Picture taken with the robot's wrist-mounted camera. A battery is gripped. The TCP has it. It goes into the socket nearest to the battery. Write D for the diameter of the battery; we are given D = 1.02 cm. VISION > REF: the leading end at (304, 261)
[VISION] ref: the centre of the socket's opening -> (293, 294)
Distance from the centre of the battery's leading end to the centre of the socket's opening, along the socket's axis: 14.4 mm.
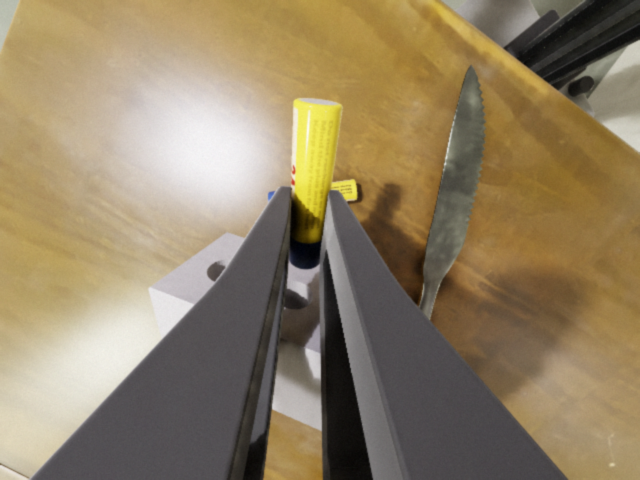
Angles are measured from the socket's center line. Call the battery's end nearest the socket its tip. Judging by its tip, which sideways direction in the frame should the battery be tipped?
Left
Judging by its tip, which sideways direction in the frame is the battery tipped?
Right
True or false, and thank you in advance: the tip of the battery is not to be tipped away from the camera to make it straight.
True
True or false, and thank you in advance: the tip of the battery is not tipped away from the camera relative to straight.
False
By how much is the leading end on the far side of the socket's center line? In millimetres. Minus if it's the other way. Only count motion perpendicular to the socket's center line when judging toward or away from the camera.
0
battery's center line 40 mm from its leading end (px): (316, 123)
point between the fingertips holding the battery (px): (308, 203)
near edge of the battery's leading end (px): (302, 272)
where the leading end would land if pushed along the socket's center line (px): (298, 294)
